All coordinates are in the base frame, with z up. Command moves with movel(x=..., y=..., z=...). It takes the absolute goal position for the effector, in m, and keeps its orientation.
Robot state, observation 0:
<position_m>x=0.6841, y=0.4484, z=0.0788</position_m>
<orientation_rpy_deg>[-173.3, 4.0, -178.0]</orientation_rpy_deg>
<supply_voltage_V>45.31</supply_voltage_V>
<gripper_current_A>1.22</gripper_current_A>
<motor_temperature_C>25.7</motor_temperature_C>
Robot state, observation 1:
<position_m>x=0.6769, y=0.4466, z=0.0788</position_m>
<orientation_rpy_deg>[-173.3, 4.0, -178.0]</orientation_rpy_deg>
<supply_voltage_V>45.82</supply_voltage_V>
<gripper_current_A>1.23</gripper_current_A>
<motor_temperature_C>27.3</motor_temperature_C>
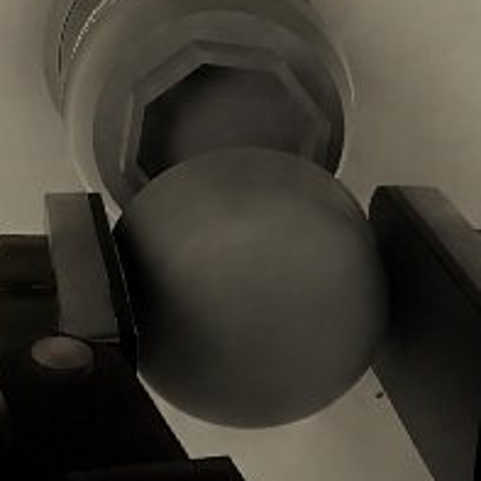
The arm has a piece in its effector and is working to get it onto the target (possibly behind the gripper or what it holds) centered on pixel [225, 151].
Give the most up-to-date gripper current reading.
1.23 A

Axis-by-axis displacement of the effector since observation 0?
x=-0.0072, y=-0.0018, z=0.0000
